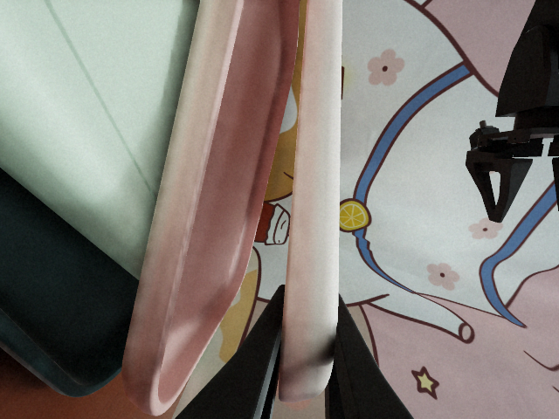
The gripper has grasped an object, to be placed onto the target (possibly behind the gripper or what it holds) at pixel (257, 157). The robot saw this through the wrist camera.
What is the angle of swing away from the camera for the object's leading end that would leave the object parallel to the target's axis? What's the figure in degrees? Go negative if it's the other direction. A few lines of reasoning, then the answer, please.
If it were straight, the object would be seen about 89° from end-on
It's seen about 89° from end-on
Its back end leans 89 - 89 = 0°
Answer: 0

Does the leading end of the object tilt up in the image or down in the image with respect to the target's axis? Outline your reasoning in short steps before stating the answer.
Leading end at [297, 164]
10 mm back along its center line: [312, 165]
If it were straight, that would be at [311, 167]
The difference has a component of 2.5 px up in the image
At about 1.44 px/mm, that's 2.5 / 1.44 = 1.7 mm
Its back end leans asin(1.7 / 10) = 10° that way, so its leading end points down in the image
Answer: down

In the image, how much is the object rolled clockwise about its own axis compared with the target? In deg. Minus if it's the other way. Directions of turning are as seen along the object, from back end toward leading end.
20
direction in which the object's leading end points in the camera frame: [-0.99, -0.07, 0.08]
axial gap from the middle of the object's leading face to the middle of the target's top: 26.6 mm
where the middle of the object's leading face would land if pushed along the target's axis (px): [261, 155]
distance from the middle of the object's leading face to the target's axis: 14.4 mm
